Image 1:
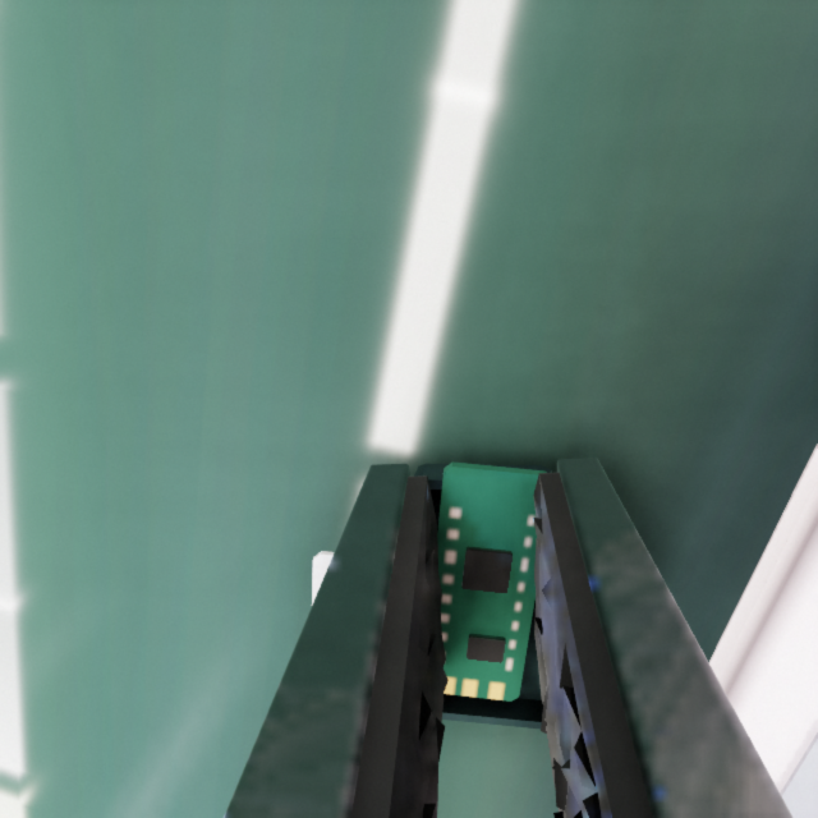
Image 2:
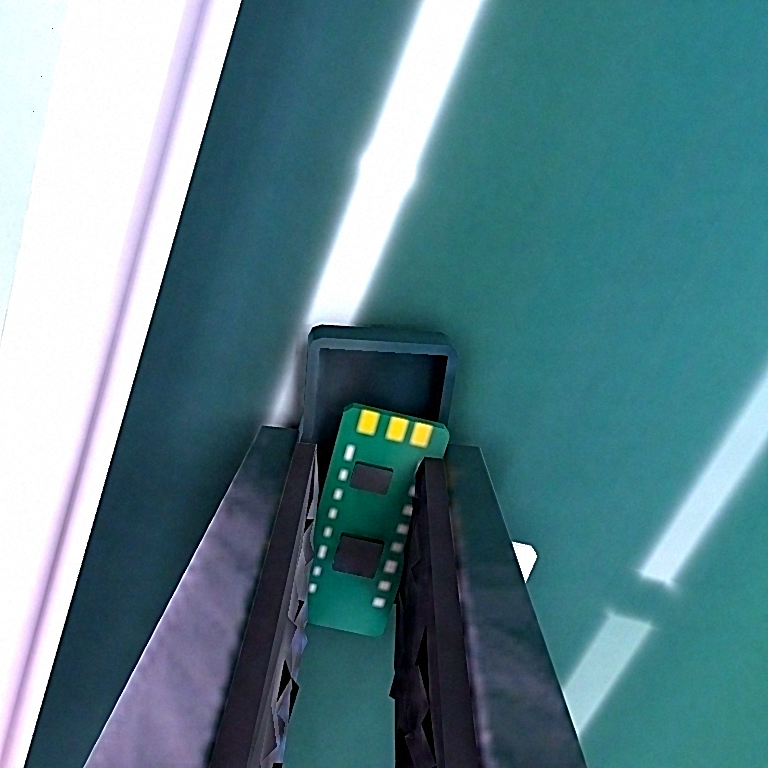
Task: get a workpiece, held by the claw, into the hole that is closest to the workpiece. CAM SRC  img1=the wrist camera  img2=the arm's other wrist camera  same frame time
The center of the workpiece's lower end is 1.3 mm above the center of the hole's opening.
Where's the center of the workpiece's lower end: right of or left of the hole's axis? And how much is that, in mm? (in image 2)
Left, 1.2 mm
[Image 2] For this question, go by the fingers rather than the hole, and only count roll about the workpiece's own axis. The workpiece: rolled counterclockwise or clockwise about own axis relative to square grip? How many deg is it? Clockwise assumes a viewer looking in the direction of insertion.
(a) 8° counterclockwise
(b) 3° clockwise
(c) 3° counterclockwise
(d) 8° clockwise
d
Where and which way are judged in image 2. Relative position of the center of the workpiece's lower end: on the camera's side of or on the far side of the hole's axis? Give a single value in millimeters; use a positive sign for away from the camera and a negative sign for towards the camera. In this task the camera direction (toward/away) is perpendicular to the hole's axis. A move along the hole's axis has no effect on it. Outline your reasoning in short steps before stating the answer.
Image 2: leading end at [365, 524], hole at [369, 483]
Image 1: leading end at [483, 585], hole at [485, 611]
Let g be the gap along the axis, d the offset away from image 2's camera, and s the offset to the right in image 2
s ≈ -1.2 mm
In image 2 it looks 4.4 mm out along the axis: 0.54 g + 0.84 d + 0.01 s = 4.4
In image 1 it looks -2.7 mm out along the axis: 0.62 g - 0.72 d + 0.31 s = -2.7
Solving: g = 1.3 mm, d = 4.4 mm
So: 4.4
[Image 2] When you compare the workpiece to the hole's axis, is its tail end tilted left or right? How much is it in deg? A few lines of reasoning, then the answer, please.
Leading end at [365, 524]
10 mm back along its center line: [360, 587]
If it were straight, that would be at [374, 586]
The difference has a component of 14.0 px left
At about 10.37 px/mm, that's 14.0 / 10.37 = 1.4 mm
Its tail end leans asin(1.4 / 10) = 8° that way, so its leading end points right
So: Left, 8°
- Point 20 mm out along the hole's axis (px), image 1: [459, 758]
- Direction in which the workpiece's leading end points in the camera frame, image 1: [0.08, -0.35, 0.93]
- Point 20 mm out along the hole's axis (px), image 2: [392, 613]
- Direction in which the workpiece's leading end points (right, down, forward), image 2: [0.02, -0.42, 0.91]
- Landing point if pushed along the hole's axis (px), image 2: [364, 517]
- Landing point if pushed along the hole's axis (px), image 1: [484, 577]
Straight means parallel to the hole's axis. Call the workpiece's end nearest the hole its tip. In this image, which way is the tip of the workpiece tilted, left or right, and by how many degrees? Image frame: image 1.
Left, 7 degrees
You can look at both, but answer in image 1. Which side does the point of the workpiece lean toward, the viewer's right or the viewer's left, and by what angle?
The viewer's left, 7°
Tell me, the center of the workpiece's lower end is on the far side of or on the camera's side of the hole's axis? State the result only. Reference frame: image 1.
Camera's side
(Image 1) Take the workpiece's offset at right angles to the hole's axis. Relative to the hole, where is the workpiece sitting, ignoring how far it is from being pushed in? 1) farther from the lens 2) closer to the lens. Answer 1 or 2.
2
